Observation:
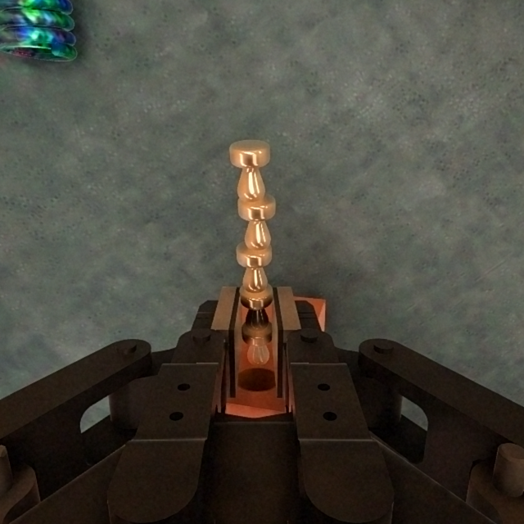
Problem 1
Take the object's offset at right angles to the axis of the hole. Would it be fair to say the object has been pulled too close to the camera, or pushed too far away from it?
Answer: pushed
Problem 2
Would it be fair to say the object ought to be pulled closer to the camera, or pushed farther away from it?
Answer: pulled
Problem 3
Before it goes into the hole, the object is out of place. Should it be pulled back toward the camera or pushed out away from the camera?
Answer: Pulled back
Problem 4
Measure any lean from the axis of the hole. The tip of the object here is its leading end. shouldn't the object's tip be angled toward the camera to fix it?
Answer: yes
